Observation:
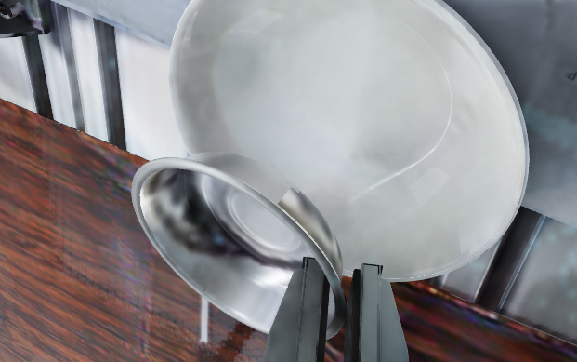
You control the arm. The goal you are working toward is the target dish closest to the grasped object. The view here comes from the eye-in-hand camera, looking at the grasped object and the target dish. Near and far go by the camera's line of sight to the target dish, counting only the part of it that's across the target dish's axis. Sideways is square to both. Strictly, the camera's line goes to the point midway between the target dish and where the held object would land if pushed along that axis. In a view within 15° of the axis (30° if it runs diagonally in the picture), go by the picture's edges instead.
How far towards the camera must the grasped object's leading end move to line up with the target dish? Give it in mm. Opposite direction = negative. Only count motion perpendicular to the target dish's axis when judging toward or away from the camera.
20.5
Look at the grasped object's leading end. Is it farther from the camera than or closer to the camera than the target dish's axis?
farther
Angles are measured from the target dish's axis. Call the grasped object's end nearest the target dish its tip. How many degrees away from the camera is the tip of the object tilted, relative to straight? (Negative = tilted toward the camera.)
-9.2°
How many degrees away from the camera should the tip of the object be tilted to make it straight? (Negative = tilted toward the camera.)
9.2°
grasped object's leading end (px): (264,218)
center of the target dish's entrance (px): (327,140)
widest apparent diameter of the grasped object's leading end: 176 px
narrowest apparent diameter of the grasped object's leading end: 89 px
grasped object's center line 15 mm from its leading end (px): (232,257)
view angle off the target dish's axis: 42.0 deg
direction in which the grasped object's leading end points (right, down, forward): [0.52, -0.65, 0.56]
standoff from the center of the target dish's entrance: 16.8 mm
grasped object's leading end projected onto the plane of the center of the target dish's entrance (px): (293,182)
